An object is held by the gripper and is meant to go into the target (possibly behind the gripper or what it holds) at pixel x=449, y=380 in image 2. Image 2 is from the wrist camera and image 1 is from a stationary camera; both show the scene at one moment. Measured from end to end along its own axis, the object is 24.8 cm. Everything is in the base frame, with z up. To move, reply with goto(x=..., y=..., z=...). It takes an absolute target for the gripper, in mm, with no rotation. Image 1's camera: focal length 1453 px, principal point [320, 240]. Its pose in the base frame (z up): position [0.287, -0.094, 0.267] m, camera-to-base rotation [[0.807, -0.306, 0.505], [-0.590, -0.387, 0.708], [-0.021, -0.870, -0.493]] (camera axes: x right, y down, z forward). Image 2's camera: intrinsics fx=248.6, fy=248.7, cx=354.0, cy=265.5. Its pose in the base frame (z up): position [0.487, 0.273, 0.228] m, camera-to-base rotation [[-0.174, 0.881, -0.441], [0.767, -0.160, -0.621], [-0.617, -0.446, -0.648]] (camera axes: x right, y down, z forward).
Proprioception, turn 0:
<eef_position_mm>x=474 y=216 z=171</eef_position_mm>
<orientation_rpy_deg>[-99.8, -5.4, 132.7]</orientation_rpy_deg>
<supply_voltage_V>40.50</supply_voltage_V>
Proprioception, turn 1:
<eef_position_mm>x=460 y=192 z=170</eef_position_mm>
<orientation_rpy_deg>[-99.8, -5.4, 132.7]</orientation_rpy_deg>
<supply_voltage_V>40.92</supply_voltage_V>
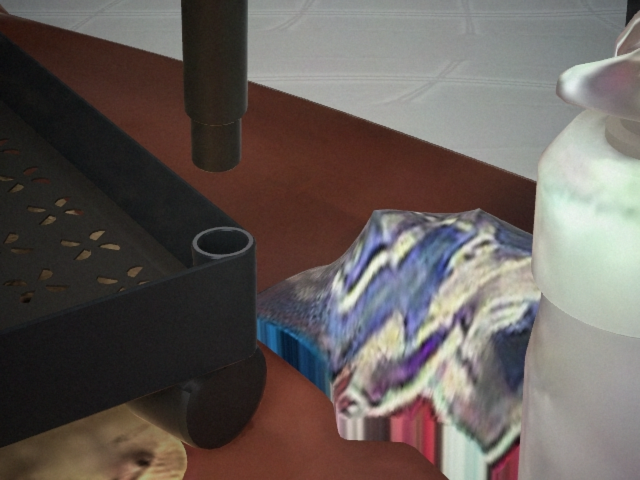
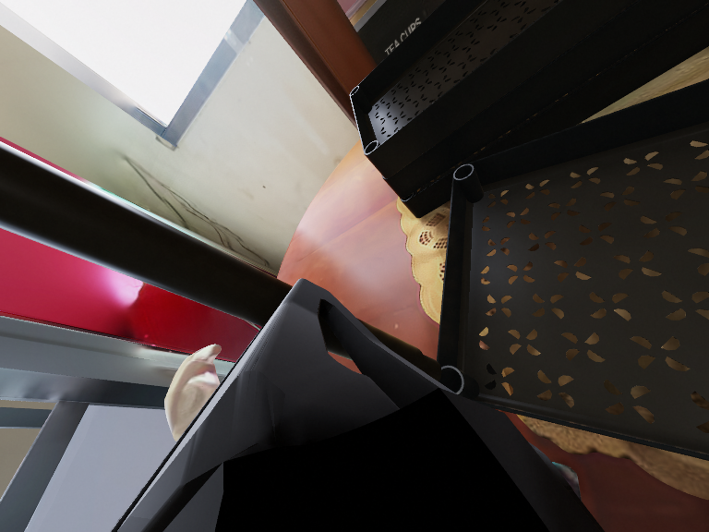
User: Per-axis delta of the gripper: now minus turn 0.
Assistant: x=-14 y=-24 z=-1
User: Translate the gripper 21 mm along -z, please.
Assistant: goto(x=460, y=192, z=149)
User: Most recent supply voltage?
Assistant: 40.92 V
